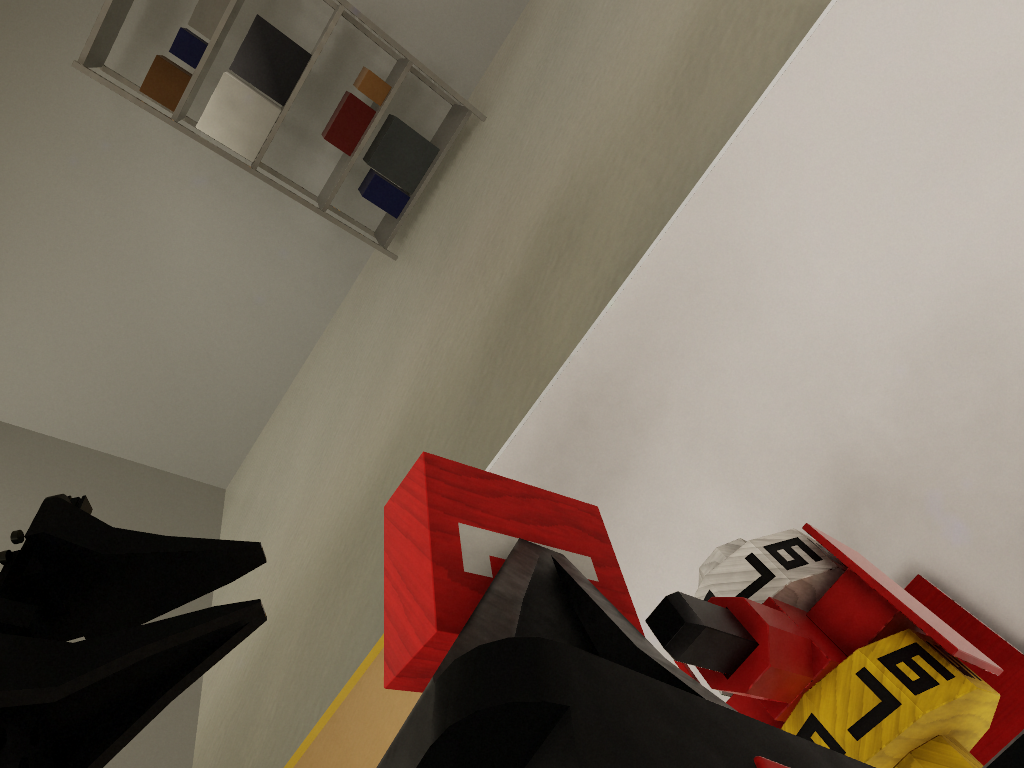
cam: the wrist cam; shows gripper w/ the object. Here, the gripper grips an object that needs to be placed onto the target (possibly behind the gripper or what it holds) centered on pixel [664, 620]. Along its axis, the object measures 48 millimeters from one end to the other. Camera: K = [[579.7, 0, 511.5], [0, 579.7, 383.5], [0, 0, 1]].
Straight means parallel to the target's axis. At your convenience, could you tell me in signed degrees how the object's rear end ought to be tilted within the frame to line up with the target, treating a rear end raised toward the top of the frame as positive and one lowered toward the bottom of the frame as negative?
+3°
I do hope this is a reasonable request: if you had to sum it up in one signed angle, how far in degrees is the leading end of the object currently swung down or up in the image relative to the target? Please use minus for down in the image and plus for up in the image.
+3°
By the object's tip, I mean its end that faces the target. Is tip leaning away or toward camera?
toward
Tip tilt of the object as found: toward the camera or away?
As found, the tip is tilted 6° toward the camera.
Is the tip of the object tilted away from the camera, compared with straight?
No
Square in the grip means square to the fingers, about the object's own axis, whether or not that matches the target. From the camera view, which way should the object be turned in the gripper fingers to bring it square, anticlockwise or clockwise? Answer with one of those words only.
anticlockwise
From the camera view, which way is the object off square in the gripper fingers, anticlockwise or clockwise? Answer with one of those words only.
clockwise
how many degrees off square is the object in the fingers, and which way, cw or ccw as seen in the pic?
12° cw
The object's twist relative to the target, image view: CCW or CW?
CW
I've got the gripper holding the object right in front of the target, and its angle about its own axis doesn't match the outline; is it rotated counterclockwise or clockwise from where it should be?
It's rotated 9° clockwise from where it should be.
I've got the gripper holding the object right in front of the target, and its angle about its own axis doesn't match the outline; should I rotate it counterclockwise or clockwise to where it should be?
Rotate it 9° counterclockwise.
